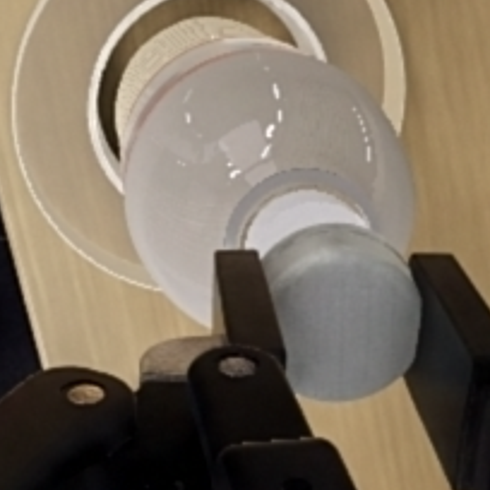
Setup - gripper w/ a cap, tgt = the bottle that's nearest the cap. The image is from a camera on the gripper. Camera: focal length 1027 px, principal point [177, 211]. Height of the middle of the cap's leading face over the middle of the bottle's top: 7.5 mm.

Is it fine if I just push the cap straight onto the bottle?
Not yet. Swing the cap's rear end 3° right and 8° up in the image, pivoting on its leading end. Move the cap 3.9 mm up in the image. Then slide it straight on.

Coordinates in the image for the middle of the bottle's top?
[315, 264]

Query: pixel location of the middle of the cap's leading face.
[330, 299]

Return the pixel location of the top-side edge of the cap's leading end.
[334, 221]

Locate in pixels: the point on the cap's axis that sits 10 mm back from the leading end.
[339, 327]

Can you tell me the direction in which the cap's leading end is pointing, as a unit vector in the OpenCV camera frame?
[-0.02, -0.37, 0.93]

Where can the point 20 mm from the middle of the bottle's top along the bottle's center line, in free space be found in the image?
[341, 302]

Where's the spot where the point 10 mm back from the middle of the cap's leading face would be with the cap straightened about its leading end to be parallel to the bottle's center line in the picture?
[343, 320]

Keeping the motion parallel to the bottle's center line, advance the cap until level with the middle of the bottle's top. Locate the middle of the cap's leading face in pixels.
[320, 285]
